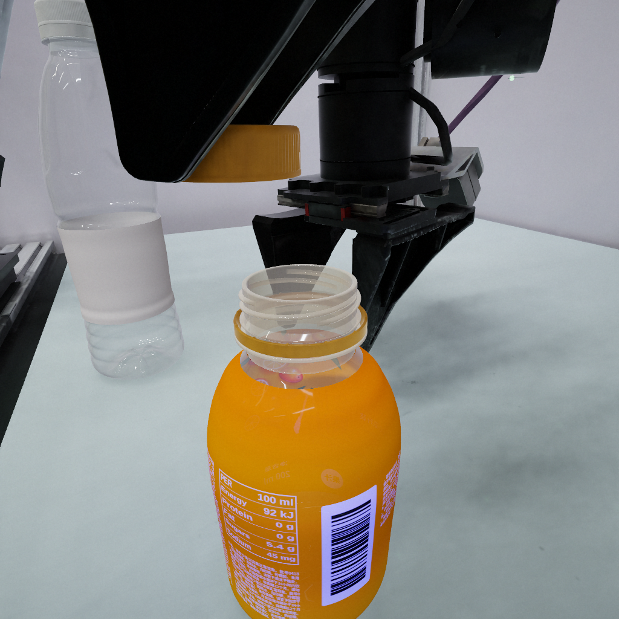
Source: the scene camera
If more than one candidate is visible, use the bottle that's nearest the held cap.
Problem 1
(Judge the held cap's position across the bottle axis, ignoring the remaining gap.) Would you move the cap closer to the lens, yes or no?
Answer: Yes
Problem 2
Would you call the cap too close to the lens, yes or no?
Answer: No
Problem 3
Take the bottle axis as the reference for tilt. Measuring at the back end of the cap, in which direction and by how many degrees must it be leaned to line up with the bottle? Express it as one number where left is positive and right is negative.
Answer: +2°
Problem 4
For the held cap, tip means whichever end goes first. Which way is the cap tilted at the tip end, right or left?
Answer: Left
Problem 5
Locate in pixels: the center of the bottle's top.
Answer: [299, 280]
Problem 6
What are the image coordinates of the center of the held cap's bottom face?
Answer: [226, 173]
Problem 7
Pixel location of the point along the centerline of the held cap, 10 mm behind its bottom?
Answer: [224, 133]
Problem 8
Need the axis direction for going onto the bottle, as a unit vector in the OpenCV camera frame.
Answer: [0.02, 0.92, 0.38]
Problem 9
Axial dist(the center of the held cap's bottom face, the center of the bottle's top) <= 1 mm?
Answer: No
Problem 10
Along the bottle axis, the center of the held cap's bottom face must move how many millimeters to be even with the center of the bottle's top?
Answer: 30 mm
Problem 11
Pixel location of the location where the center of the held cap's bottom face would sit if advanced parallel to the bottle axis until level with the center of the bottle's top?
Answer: [236, 279]
